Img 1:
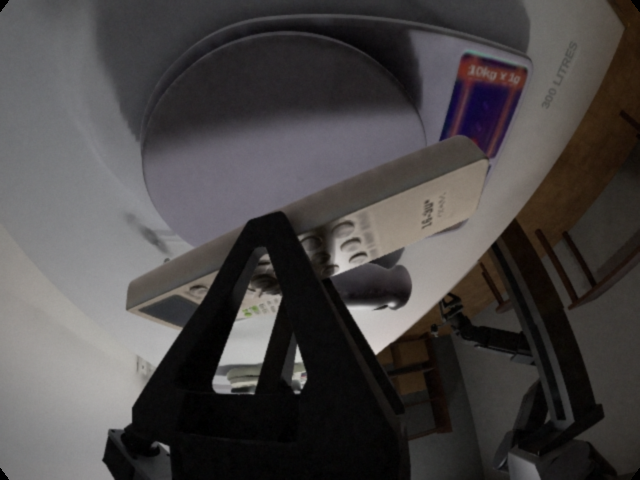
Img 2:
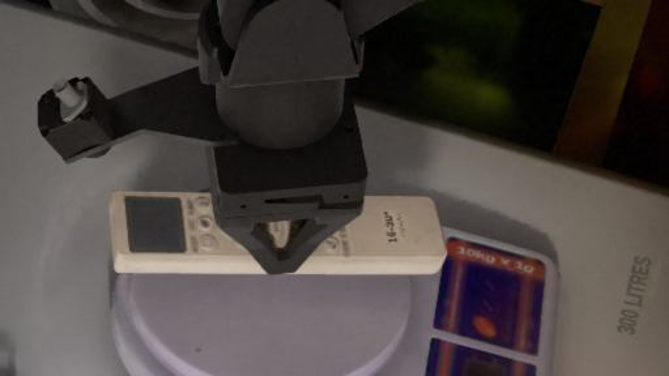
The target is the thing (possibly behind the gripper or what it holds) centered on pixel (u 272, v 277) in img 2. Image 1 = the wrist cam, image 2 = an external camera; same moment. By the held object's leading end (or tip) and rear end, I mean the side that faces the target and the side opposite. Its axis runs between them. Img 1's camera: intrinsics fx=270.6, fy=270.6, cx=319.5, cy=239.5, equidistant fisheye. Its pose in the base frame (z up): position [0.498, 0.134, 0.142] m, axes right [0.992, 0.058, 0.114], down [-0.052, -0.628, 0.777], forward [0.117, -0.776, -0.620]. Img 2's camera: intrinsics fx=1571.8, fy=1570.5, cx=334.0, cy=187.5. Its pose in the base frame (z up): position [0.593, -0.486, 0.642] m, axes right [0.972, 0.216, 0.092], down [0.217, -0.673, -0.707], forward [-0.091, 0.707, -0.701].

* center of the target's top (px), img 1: [286, 191]
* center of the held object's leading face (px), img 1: [289, 232]
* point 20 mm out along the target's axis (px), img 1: [287, 221]
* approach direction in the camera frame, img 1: [-0.11, -0.78, 0.62]
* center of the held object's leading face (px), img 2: [275, 245]
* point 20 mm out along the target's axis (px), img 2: [274, 250]
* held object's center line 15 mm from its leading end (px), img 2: [281, 227]
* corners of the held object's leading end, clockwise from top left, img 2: [110, 214], [422, 218], [436, 276], [115, 274]
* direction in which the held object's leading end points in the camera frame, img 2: [-0.22, 0.63, 0.75]
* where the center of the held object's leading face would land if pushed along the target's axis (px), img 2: [272, 279]
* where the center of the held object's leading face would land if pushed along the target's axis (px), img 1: [287, 193]
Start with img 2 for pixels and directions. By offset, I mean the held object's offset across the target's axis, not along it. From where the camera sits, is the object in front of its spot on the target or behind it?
in front
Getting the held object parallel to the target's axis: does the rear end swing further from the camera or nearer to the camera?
further
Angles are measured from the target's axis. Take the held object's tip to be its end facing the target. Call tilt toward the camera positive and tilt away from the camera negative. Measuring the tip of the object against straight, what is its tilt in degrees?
-5°
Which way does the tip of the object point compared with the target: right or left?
Left
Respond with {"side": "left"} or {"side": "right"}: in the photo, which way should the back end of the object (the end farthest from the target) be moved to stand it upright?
{"side": "left"}
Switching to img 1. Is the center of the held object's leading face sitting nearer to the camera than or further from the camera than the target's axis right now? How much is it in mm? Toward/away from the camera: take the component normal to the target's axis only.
further, 2 mm
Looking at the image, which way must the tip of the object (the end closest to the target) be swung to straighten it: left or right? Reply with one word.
right
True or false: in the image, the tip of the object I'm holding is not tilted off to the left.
False
